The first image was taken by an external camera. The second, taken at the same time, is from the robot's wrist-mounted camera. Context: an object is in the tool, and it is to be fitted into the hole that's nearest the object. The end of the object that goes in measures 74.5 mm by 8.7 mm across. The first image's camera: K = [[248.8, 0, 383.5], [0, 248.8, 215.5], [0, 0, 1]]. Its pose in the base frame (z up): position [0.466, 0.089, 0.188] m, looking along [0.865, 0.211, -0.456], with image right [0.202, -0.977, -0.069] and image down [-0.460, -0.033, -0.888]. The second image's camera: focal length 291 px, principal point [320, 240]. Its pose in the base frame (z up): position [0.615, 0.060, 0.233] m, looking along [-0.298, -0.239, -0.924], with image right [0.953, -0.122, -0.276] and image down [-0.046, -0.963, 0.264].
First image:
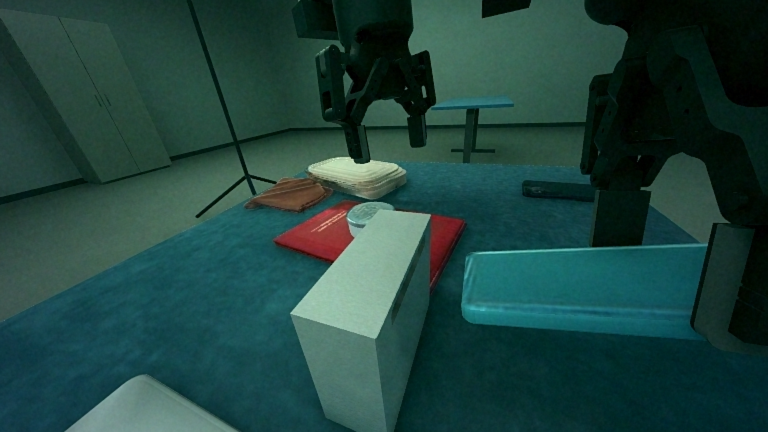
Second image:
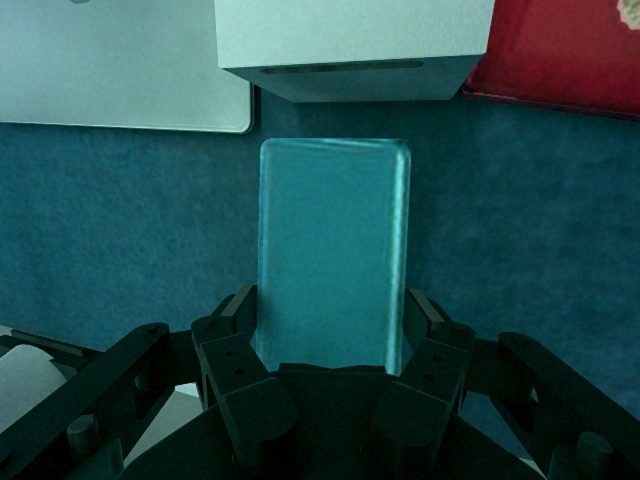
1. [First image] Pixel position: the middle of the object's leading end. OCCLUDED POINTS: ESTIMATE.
[463, 280]
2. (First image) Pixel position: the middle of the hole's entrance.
[411, 270]
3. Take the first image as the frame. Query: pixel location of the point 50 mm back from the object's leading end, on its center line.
[567, 278]
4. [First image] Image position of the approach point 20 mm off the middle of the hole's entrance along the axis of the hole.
[444, 277]
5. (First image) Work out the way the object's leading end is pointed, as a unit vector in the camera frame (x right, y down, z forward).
[-0.93, 0.11, 0.35]
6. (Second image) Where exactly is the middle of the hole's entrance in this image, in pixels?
[336, 68]
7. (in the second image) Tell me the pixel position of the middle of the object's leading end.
[333, 138]
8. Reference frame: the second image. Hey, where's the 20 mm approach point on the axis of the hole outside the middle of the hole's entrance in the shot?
[334, 115]
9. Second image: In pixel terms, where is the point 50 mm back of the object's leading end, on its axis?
[333, 240]
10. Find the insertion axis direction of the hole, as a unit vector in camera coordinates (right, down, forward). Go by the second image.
[0.03, -0.96, -0.28]
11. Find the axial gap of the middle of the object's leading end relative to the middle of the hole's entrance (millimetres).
30.3 mm
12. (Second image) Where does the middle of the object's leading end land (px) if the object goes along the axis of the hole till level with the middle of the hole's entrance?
[336, 68]
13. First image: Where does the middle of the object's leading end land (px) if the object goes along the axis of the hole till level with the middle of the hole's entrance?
[411, 271]
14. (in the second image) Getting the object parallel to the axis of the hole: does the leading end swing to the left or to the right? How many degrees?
right, 2 degrees
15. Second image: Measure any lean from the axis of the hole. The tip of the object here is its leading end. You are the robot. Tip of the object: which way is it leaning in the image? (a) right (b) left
b
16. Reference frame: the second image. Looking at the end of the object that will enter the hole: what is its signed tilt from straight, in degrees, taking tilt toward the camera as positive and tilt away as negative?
-12°
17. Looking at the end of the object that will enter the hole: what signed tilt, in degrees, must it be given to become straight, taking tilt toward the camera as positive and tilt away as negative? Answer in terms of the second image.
12°
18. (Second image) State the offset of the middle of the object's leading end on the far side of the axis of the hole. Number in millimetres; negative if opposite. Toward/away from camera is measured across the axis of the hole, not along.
0.2
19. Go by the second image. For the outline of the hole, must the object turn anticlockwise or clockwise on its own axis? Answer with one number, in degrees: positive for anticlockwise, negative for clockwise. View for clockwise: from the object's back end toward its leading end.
15
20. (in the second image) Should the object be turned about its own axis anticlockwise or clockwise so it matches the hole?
anticlockwise
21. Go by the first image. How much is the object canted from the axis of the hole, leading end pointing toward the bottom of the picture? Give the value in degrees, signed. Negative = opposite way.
12
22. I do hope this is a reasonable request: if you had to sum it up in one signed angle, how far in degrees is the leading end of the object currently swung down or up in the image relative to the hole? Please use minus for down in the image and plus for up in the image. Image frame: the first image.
-12°
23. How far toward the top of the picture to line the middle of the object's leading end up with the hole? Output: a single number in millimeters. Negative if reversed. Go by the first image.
0.1
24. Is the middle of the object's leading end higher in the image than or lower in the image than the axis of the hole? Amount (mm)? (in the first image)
lower, 0.1 mm
